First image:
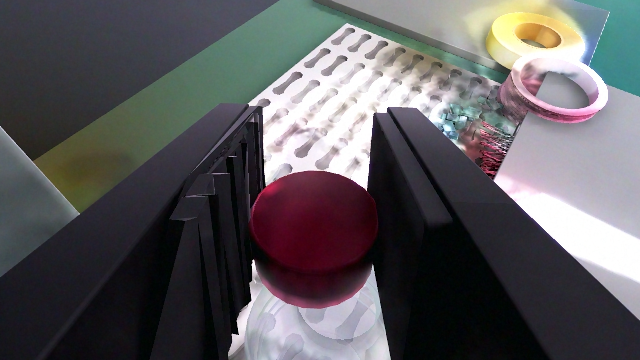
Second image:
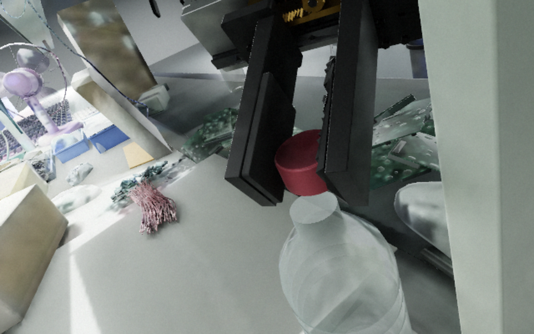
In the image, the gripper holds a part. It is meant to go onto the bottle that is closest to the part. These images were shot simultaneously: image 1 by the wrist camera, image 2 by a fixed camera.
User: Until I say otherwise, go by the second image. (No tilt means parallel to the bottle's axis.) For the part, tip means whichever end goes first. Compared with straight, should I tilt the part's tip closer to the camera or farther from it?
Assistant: Closer to the camera.
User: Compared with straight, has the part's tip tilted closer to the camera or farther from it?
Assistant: Farther from the camera.
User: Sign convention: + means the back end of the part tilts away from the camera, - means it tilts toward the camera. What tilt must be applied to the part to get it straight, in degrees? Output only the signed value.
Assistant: +7
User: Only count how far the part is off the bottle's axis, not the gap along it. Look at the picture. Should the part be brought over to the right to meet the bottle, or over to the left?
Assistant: left
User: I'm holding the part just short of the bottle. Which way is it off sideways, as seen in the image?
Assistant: Right.
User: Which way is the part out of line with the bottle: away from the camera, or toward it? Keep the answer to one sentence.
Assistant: It is out of line toward the camera.
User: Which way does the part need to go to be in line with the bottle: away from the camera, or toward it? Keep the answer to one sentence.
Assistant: It needs to go away from the camera.
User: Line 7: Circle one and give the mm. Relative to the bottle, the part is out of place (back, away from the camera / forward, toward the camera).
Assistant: Forward, toward the camera, 4.7 mm
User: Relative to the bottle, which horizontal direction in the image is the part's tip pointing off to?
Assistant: Right
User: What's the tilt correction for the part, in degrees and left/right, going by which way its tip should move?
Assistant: 3° left
